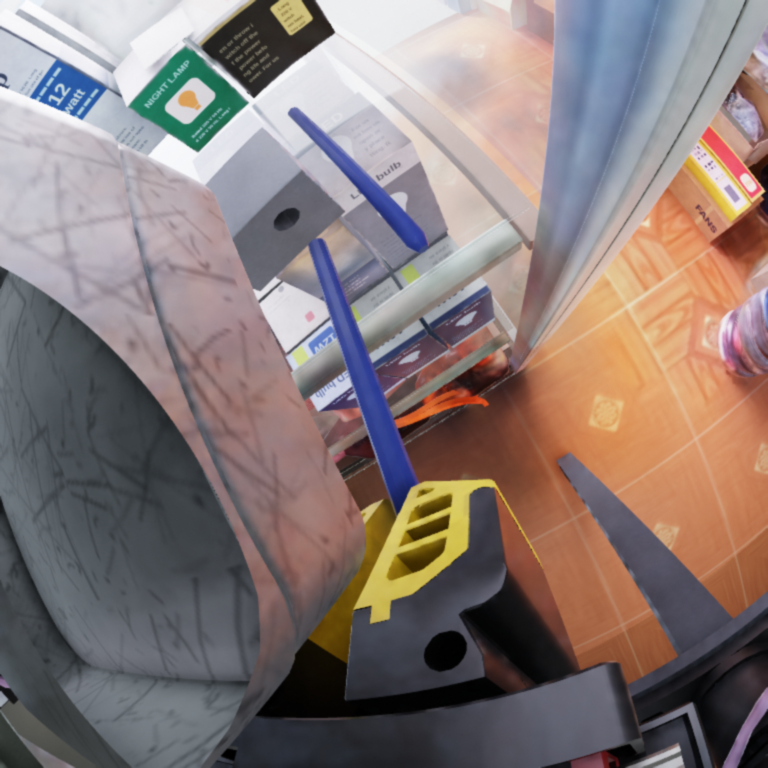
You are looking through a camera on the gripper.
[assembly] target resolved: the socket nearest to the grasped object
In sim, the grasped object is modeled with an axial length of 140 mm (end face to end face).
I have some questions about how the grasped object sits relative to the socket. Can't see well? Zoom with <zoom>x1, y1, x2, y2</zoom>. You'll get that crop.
<zoom>250, 170, 370, 290</zoom>
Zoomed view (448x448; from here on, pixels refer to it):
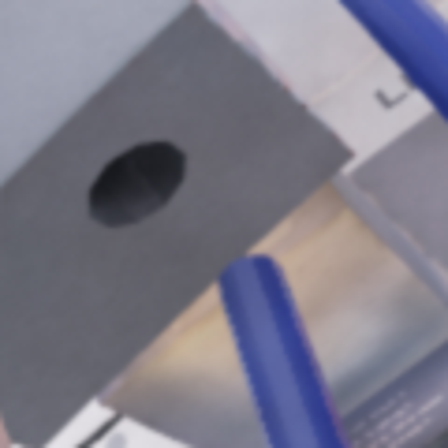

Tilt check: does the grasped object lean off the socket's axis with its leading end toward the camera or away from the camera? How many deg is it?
away, 13 deg

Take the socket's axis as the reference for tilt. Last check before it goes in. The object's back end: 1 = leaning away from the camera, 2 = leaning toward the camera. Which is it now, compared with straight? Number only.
2

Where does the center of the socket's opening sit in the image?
(137, 185)

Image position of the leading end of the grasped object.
(250, 279)

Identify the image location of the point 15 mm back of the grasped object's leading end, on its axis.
(280, 367)

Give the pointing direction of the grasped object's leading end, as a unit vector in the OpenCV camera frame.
[-0.33, -0.86, 0.38]

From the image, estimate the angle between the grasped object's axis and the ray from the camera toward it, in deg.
45 deg

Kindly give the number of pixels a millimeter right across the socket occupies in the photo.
8.1

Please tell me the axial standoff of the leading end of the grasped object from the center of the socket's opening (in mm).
21.7 mm

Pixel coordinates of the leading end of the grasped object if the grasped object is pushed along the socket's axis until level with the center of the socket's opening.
(164, 169)

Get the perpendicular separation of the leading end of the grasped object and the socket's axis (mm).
3.9 mm

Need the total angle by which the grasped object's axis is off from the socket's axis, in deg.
18 deg
